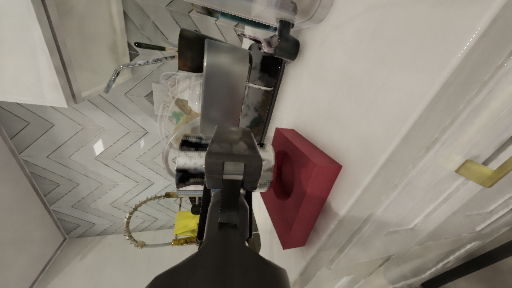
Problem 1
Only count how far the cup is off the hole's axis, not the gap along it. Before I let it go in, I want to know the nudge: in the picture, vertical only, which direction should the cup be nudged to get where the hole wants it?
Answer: Down
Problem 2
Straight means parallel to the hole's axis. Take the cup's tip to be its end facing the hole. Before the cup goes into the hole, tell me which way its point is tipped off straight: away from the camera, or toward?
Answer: Toward
